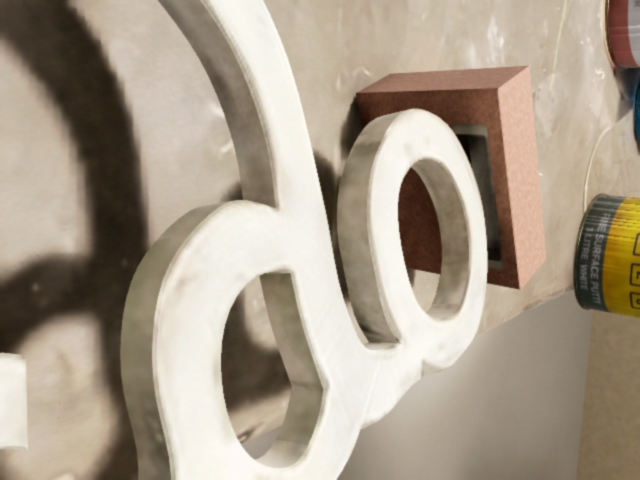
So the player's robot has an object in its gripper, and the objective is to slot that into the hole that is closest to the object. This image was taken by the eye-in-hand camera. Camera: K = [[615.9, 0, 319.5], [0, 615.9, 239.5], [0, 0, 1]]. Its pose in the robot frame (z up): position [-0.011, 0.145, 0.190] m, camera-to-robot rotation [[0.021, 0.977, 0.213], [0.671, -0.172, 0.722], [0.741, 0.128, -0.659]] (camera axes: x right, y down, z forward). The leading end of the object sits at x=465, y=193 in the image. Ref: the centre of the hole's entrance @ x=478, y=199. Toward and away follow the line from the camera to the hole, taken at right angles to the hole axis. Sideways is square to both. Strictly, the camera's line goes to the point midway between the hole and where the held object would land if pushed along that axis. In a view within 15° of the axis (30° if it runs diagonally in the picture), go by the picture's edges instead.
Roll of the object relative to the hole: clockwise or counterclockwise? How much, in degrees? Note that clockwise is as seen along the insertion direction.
Counterclockwise, 10°

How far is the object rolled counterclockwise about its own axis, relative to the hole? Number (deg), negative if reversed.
+10

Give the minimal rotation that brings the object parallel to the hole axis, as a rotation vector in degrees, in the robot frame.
[6, 2, 6]

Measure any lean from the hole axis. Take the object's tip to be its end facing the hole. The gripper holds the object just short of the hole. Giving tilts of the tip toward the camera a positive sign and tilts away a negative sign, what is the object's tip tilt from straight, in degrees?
-9°

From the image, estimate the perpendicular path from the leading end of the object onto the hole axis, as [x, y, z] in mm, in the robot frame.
[5.9, 2.0, 2.2]

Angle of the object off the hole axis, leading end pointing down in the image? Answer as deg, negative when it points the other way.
0

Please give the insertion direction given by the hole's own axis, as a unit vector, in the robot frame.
[-0.32, 0.95, 0.00]

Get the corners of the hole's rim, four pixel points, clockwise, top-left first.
x=454, y=134, x=485, y=134, x=501, y=261, x=472, y=257

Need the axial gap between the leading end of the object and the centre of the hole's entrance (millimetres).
6.5 mm

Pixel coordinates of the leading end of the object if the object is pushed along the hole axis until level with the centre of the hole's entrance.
x=472, y=187

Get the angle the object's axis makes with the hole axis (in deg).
9°
